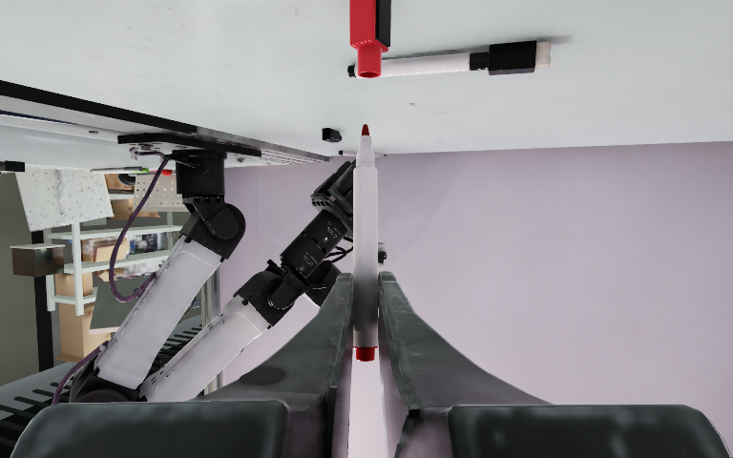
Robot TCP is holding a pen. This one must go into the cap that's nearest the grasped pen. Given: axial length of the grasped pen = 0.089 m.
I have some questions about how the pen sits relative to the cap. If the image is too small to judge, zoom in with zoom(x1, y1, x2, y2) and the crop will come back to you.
zoom(290, 20, 480, 210)
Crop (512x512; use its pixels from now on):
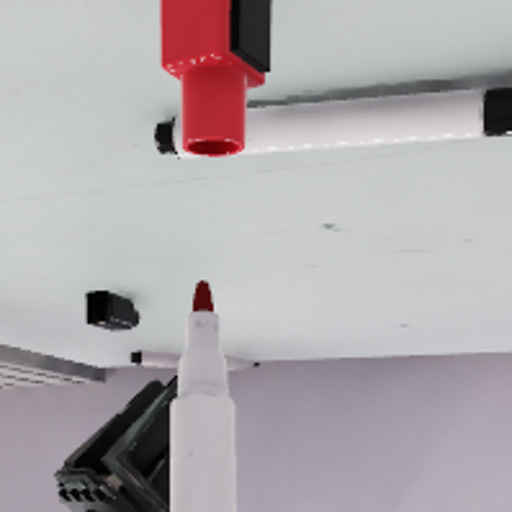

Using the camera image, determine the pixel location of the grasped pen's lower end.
[202, 282]

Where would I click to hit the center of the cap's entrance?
[213, 147]

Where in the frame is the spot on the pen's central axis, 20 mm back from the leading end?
[203, 415]

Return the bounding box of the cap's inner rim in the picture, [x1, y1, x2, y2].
[187, 139, 239, 155]

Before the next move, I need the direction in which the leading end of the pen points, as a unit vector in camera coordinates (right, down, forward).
[0.00, -0.99, 0.15]

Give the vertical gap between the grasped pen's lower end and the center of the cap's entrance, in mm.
19

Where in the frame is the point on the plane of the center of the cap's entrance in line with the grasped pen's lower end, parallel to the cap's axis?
[203, 147]

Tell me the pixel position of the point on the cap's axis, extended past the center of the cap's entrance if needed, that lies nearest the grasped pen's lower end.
[213, 282]

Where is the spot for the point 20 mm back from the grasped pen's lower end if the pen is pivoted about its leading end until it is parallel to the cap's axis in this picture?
[202, 420]

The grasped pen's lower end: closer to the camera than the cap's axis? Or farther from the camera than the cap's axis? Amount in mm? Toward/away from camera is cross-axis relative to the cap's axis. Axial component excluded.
0 mm

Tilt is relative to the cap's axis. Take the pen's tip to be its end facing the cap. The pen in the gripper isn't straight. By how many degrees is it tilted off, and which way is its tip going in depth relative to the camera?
13°, tip away from the camera

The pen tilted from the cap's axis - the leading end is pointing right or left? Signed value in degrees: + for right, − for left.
0

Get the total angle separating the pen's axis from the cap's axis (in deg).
13
